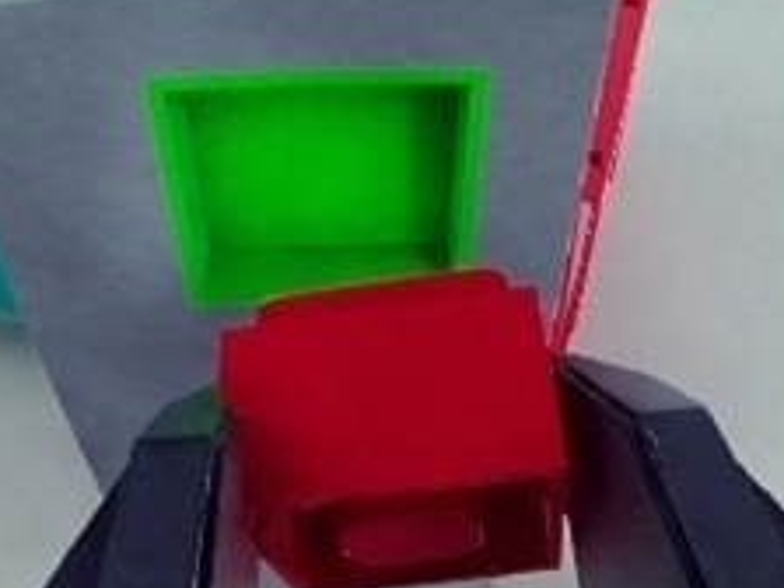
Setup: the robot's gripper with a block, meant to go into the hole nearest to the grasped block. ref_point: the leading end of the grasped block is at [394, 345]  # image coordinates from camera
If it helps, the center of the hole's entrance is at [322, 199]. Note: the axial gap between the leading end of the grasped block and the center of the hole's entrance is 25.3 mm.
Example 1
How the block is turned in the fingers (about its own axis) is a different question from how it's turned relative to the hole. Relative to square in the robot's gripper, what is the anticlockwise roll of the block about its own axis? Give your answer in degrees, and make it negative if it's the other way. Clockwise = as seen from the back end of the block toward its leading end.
9
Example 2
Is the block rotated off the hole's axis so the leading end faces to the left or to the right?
Left
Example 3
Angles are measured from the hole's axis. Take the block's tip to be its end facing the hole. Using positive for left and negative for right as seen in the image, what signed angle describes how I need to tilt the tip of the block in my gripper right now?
-3°
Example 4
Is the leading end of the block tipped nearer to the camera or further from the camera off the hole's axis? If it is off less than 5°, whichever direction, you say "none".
Nearer
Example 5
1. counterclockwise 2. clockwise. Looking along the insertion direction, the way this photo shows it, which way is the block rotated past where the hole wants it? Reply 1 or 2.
1
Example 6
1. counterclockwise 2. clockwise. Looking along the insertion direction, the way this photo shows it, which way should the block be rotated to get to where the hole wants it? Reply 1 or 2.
2
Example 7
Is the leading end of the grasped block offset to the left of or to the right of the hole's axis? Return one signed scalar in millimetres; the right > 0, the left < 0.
8.5
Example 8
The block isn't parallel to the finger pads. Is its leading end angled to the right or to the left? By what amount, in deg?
0°
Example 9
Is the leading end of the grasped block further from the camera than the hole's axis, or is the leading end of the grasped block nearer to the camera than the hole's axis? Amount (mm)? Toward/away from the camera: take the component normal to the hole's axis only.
0.8 mm nearer
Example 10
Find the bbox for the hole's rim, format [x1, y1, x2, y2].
[162, 82, 471, 296]
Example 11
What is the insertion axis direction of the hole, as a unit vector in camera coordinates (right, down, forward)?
[-0.02, -0.81, 0.59]
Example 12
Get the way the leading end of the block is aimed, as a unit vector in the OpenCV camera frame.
[-0.06, -0.89, 0.46]
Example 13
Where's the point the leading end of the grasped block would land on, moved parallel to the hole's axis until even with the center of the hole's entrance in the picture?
[388, 193]
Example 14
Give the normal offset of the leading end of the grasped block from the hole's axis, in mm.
8.6
